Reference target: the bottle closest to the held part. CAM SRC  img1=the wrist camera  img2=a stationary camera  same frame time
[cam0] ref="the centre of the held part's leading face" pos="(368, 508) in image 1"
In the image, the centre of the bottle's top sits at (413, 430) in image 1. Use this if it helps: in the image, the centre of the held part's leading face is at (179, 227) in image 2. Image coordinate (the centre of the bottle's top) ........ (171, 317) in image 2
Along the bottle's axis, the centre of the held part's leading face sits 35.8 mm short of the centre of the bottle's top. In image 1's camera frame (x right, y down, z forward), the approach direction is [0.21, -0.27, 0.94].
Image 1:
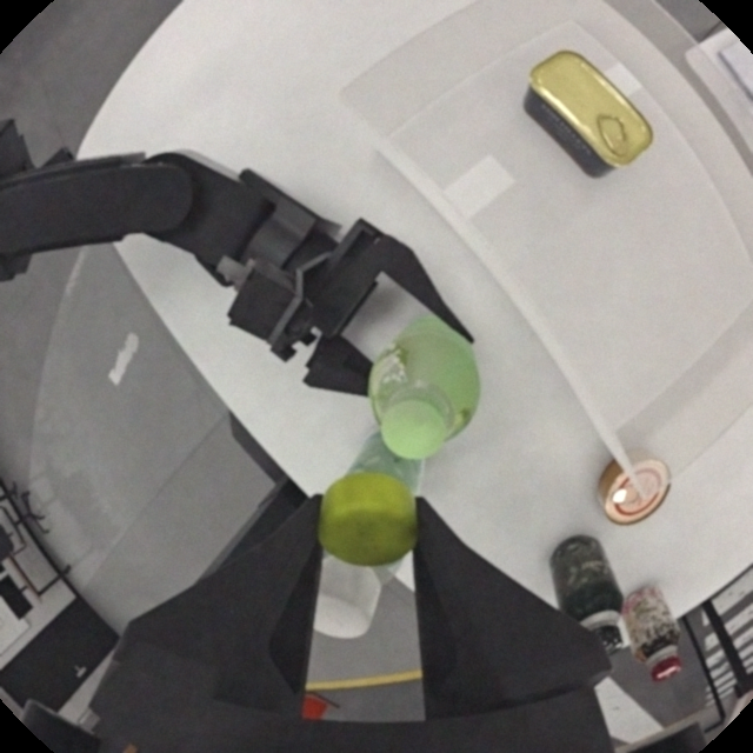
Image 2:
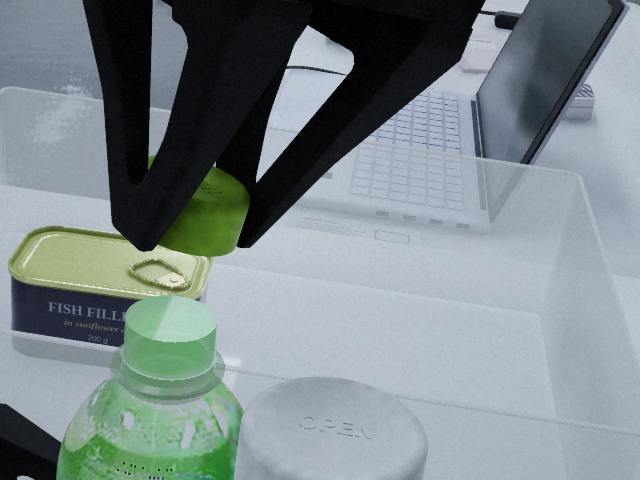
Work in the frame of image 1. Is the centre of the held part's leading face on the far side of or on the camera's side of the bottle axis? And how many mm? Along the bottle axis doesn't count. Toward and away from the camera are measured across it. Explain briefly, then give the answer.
Image 1: leading end at (368, 508), bottle at (413, 430)
Image 2: leading end at (179, 227), bottle at (171, 317)
Let g be the gap along the axis, d the offset away from image 1's camera, and s the offset to the right in image 1
s ≈ -6.2 mm
In image 1 it looks 28.0 mm out along the axis: 0.43 g + 0.9 d + 0.05 s = 28.0
In image 2 it looks 23.1 mm out along the axis: 0.86 g - 0.46 d + 0.21 s = 23.1
Solving: g = 36.0 mm, d = 14.3 mm
Final answer: Far side, 14.3 mm
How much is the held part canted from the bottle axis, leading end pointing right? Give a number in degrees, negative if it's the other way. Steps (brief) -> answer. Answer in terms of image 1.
Leading end at (368, 508)
10 mm back along its center line: (367, 531)
If it were straight, that would be at (361, 528)
The difference has a component of 7.2 px right
At about 3.35 px/mm, that's 7.2 / 3.35 = 2.1 mm
Its tail end leans asin(2.1 / 10) = 12° that way, so its leading end points left
Final answer: -12
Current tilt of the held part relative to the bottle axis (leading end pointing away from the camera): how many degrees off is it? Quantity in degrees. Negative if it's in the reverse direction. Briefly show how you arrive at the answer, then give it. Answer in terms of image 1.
Leading end at (368, 508)
10 mm back along its center line: (367, 531)
If it were straight, that would be at (361, 528)
The difference has a component of 1.4 px away from the camera
At about 2.35 px/mm, that's 1.4 / 2.35 = 0.6 mm
Its tail end leans asin(0.6 / 10) = 3° that way, so its leading end points towards the camera
Final answer: -3
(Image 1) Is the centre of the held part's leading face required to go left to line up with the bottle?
No
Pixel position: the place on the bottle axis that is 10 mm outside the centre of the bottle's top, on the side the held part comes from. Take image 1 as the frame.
(410, 442)
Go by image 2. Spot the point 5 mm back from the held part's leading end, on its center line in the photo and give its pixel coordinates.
(185, 209)
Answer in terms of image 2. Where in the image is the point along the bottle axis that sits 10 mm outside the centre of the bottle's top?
(174, 286)
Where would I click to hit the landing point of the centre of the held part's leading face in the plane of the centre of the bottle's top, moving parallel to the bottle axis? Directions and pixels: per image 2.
(170, 347)
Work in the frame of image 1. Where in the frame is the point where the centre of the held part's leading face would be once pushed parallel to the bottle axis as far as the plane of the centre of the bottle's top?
(388, 455)
